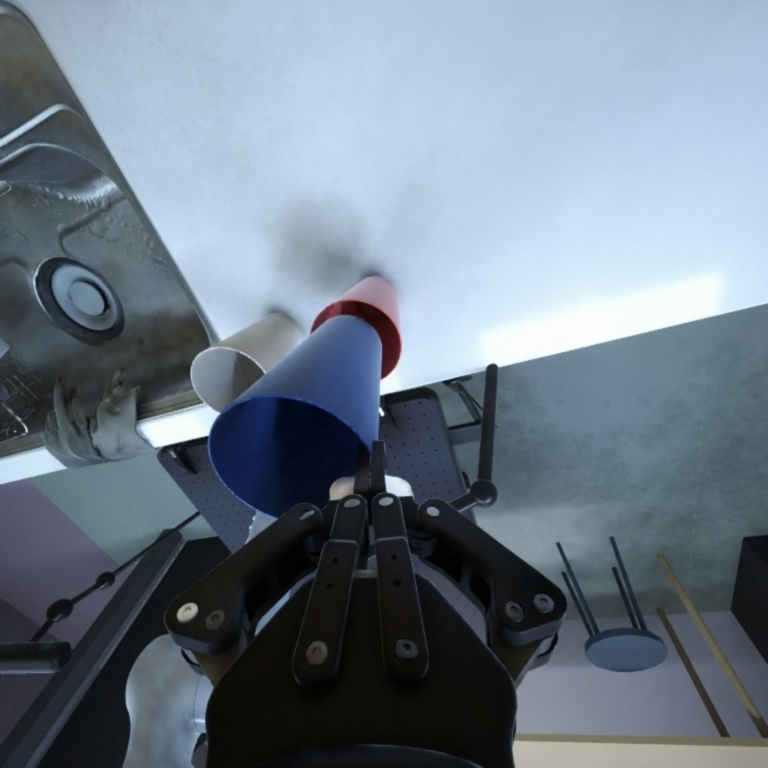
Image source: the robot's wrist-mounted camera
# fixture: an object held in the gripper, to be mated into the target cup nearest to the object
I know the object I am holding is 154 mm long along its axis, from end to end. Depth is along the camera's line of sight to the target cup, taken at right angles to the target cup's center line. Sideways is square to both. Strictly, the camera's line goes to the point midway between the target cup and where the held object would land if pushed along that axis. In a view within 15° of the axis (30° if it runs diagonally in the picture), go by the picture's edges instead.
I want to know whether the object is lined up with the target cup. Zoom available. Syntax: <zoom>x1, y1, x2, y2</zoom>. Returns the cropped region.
<zoom>180, 180, 470, 470</zoom>
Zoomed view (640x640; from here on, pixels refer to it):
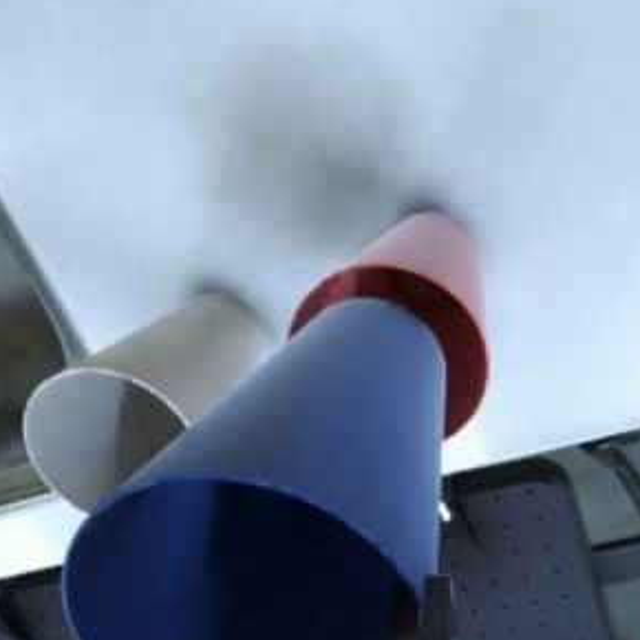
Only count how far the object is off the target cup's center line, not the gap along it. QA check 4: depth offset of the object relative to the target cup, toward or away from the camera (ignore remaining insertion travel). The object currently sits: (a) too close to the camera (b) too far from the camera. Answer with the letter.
a
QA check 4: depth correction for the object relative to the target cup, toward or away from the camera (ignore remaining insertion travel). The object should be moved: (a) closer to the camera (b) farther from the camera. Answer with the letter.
b
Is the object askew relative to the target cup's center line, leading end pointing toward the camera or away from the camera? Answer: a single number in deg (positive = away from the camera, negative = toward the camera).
0
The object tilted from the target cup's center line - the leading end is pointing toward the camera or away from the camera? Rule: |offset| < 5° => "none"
none
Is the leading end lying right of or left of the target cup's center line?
left
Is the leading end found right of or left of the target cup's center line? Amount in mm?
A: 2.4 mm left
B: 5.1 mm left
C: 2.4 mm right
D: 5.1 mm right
B
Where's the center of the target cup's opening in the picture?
[387, 364]
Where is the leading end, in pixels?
[373, 366]
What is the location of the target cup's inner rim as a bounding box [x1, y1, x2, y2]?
[289, 266, 487, 451]
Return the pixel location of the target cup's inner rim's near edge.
[428, 277]
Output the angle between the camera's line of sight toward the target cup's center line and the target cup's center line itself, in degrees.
26°
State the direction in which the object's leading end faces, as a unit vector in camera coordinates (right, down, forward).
[0.12, -0.51, 0.85]
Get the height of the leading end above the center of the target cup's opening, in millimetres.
26.1 mm
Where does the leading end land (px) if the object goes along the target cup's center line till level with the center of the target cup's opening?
[384, 342]
